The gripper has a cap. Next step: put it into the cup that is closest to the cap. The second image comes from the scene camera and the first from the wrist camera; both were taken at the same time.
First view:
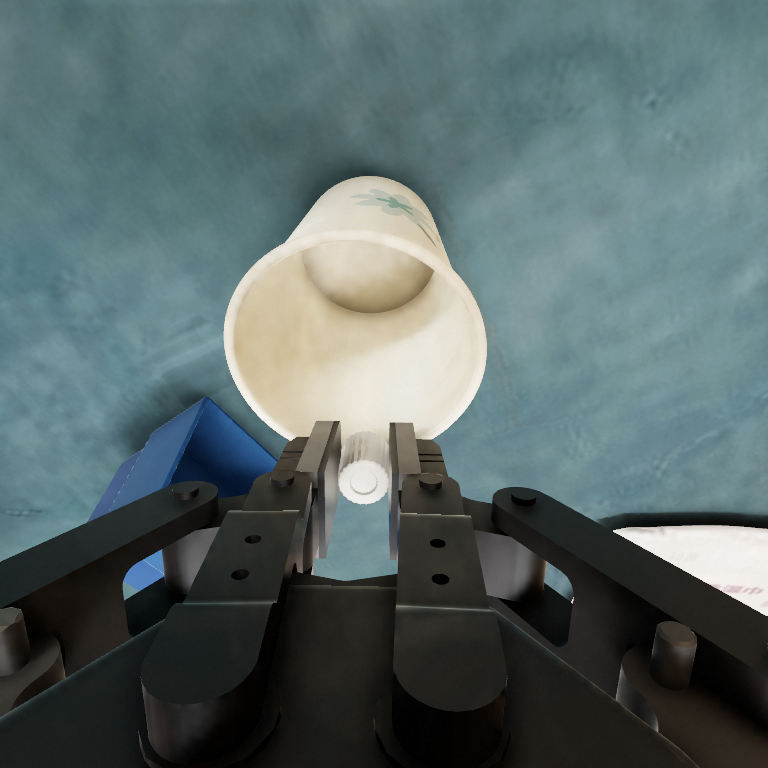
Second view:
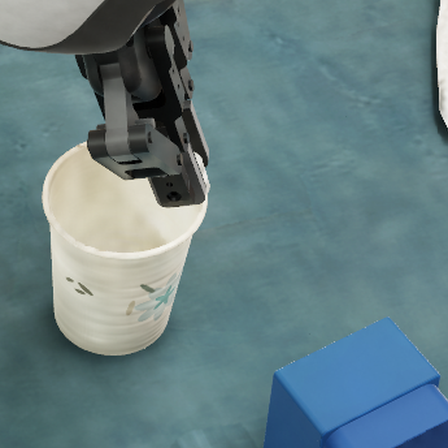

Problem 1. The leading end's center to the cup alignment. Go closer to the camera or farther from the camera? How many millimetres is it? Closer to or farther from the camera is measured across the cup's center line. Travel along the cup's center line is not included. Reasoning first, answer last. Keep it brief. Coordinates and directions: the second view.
The second view: leading end at x=193, y=189, cup at x=125, y=195
The first view: leading end at x=365, y=453, cup at x=355, y=359
Let g be the gap along the axis, d the offset away from the second view's camera, and s the offset to the right in the second view
s ≈ 30.1 mm
In the second view it looks 4.8 mm out along the axis: 0.66 g + 0.75 d - 0.01 s = 4.8
In the first view it looks 5.9 mm across the axis (right is positive): 0.99 d + 0.11 s = 5.9
Solving: g = 4.8 mm, d = 2.6 mm
=> 2.6 mm closer
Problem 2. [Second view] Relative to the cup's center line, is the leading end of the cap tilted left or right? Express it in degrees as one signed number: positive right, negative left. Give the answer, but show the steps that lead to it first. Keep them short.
Leading end at x=193, y=189
10 mm back along its center line: x=189, y=174
If it were straight, that would be at x=194, y=174
The difference has a component of 5.5 px left
At about 2.26 px/mm, that's 5.5 / 2.26 = 2.4 mm
Its tail end leans asin(2.4 / 10) = 14° that way, so its leading end points right
=> +14
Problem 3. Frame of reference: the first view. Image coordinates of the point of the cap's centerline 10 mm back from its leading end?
x=364, y=469
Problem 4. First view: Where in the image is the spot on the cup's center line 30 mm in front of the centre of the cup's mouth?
x=348, y=425
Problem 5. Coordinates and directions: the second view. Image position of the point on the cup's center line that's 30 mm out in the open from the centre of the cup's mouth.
x=128, y=150
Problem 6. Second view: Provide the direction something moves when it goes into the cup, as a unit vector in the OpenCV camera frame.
[-0.08, 0.68, 0.73]
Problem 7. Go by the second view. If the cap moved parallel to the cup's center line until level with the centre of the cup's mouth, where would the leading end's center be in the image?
x=192, y=197
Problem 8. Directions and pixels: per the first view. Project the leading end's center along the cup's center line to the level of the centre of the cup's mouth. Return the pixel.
x=366, y=442
